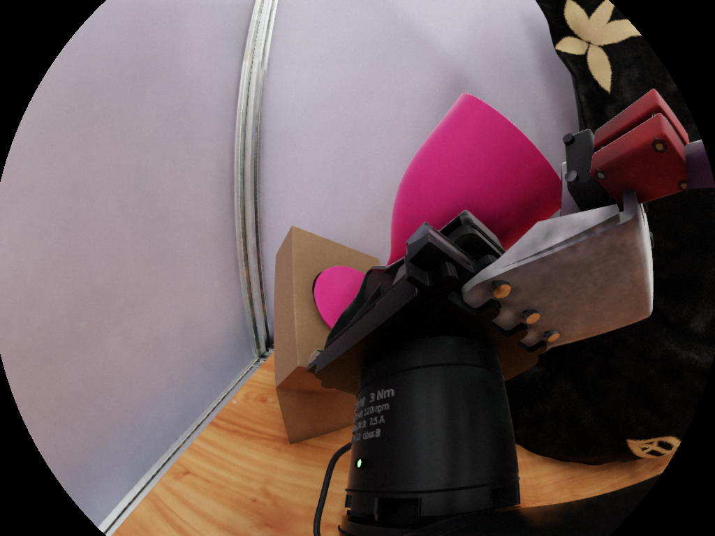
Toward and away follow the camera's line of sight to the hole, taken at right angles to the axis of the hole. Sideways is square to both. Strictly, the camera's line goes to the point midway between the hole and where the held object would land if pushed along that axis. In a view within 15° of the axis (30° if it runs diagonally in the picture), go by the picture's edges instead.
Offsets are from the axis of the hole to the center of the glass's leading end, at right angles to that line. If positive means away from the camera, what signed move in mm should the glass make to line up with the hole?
+6.8 mm

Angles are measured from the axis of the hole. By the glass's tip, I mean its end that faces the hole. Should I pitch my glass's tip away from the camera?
No.
